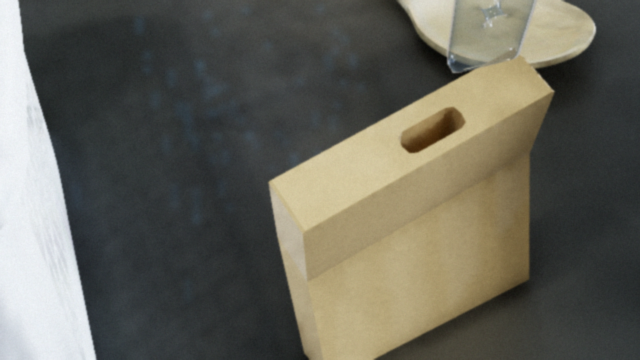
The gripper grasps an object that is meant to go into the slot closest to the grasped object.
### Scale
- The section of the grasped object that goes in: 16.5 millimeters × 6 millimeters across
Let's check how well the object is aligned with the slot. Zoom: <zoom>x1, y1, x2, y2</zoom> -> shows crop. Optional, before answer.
<zoom>360, 0, 630, 270</zoom>
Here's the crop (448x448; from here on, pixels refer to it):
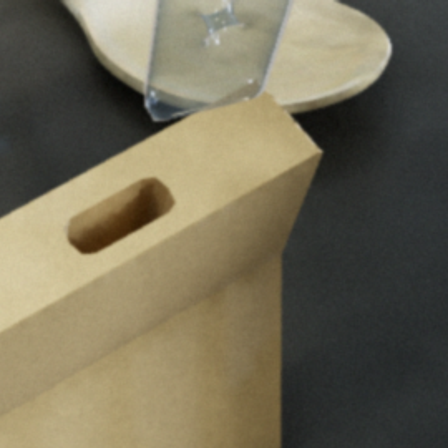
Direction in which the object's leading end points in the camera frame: [0.05, 0.33, 0.94]

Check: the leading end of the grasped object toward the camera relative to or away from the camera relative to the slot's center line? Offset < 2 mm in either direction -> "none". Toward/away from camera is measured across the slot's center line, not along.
Away

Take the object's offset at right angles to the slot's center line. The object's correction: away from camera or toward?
Toward the camera.
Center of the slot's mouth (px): (119, 215)
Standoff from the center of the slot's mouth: 20.2 mm

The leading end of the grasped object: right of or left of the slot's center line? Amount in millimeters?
Right, 7.5 mm
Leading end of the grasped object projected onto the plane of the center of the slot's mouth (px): (181, 178)

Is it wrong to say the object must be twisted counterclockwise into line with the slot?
No

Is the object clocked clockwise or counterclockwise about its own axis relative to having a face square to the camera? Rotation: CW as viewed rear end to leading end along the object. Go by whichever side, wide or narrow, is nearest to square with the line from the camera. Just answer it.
Counterclockwise
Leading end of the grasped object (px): (202, 96)

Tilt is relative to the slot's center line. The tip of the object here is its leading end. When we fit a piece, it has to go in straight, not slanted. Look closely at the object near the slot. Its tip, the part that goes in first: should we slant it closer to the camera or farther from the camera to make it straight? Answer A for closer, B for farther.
A

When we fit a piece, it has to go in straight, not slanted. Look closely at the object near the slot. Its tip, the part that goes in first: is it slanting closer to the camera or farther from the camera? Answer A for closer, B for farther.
B
